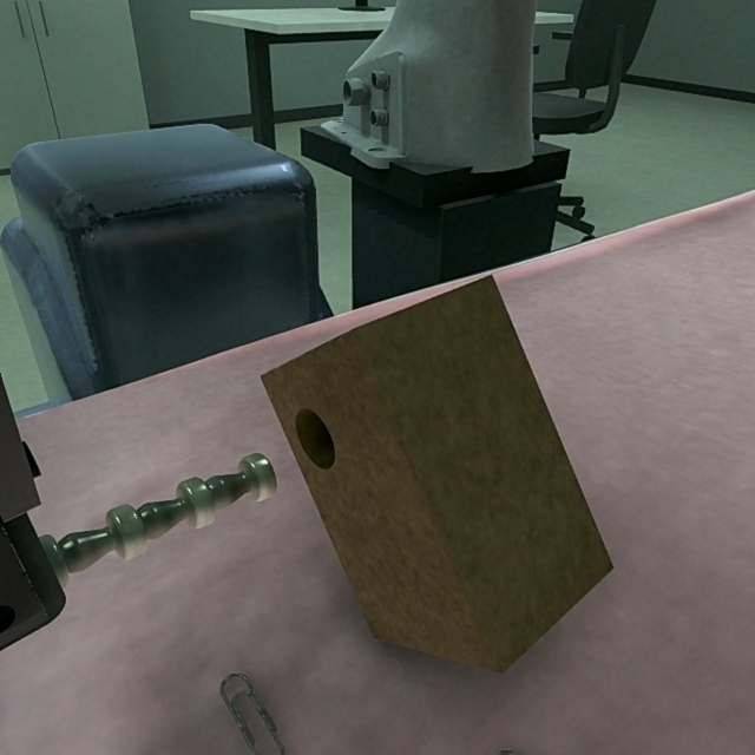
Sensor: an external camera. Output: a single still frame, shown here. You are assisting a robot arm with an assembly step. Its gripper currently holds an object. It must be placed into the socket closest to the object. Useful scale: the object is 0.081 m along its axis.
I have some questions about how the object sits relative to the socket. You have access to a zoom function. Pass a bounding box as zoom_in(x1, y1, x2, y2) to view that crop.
zoom_in(80, 300, 370, 590)
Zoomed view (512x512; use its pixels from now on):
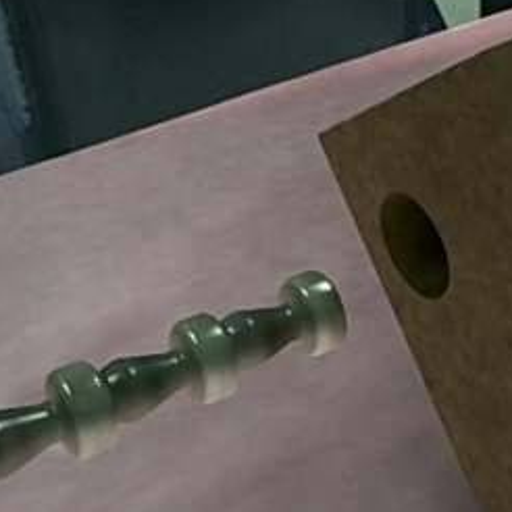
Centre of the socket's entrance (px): x=413, y=246
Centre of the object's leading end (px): x=327, y=306
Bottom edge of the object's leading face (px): x=343, y=344
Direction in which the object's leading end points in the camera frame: [0.75, -0.26, 0.60]
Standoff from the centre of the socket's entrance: 15.7 mm
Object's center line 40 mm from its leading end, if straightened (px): x=48, y=448
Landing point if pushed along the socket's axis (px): x=417, y=261
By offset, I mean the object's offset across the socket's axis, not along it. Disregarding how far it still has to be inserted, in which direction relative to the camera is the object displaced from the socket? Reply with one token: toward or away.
away
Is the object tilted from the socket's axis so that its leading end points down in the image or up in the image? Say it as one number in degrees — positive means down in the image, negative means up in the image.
4
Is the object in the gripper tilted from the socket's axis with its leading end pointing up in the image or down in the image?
Down
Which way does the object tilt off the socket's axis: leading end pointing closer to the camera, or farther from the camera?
Farther
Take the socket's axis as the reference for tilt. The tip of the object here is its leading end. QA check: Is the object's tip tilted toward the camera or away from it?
The tip is tilted 3° away from the camera.
